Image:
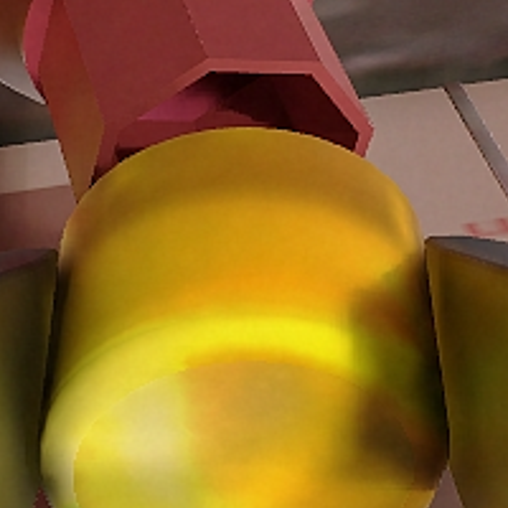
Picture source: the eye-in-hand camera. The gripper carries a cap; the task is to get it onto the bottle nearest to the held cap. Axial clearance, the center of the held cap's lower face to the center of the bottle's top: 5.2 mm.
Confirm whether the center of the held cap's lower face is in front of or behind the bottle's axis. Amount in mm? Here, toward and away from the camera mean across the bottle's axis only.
Behind, 5 mm
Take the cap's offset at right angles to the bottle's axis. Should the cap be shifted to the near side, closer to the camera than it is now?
Yes
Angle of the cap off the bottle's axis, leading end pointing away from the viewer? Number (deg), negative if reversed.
5
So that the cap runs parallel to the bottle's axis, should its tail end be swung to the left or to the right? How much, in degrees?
Right, 14 deg
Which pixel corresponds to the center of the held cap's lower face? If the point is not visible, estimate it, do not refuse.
(244, 252)
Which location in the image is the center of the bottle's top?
(230, 173)
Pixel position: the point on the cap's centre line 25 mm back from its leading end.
(245, 464)
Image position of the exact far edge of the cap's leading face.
(286, 367)
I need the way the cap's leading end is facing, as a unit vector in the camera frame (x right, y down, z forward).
[-0.08, -0.58, 0.81]
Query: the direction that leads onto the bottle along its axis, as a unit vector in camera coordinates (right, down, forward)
[-0.34, -0.57, 0.75]
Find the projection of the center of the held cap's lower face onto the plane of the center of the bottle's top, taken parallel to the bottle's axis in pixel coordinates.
(229, 215)
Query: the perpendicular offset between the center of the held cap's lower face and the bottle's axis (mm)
5 mm
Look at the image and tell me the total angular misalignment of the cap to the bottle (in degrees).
15 deg
